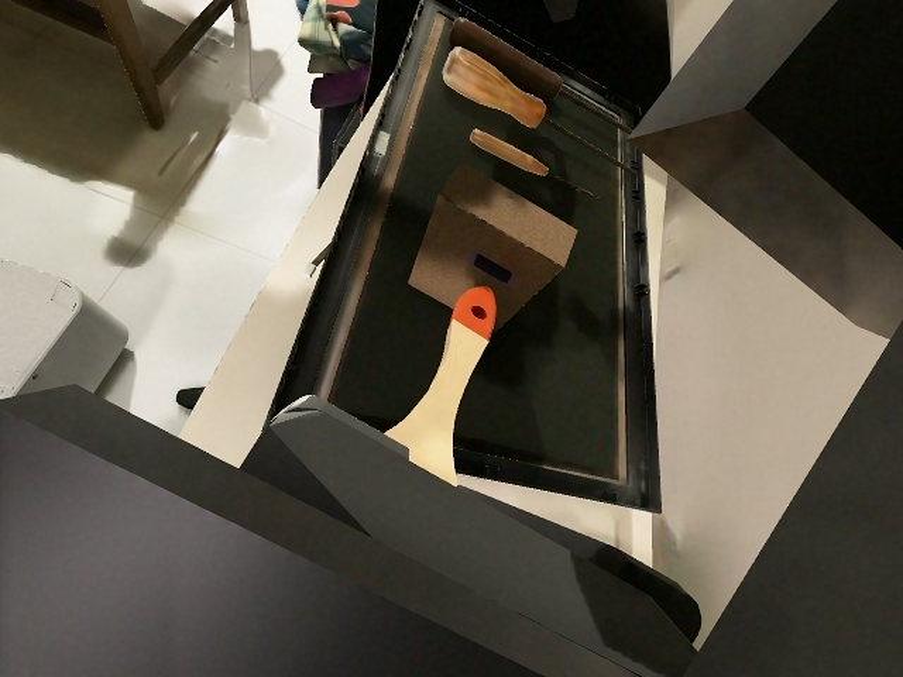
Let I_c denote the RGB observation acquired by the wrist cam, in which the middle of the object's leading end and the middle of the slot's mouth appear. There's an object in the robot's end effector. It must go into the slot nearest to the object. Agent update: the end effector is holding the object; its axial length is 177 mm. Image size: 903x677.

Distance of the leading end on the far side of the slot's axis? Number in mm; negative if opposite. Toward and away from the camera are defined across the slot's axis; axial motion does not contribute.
-0.5

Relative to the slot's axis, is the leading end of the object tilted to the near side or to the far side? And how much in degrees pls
13 deg to the far side

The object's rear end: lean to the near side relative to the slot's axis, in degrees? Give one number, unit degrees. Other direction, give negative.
13
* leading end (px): (486, 291)
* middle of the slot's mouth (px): (492, 269)
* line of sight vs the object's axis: 41 deg
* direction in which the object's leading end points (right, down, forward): [0.36, -0.69, 0.63]
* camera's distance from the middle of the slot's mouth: 21.3 cm
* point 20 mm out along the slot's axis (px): (479, 295)
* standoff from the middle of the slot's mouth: 16.0 mm
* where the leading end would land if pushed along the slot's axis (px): (496, 270)
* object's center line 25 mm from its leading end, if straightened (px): (470, 326)
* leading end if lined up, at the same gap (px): (482, 289)
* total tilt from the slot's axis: 13 deg
